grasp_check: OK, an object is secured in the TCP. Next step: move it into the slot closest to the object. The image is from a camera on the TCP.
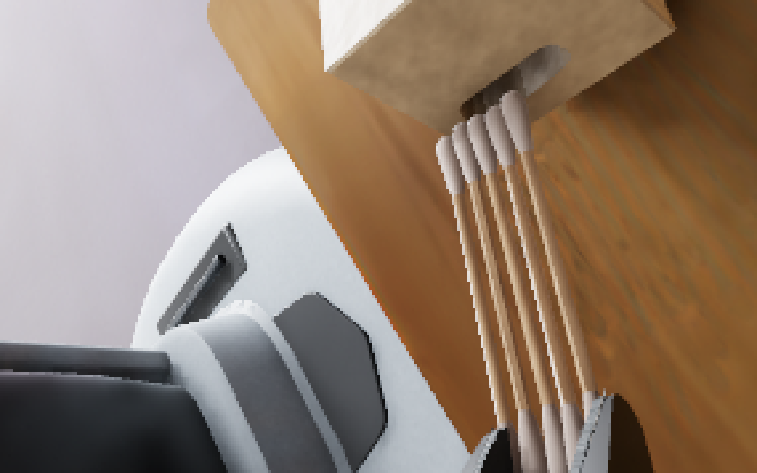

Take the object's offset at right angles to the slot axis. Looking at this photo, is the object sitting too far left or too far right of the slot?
It's sitting too far left.
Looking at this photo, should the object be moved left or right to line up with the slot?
It should be moved right.
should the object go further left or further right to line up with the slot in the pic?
further right
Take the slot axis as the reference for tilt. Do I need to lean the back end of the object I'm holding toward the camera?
Yes.
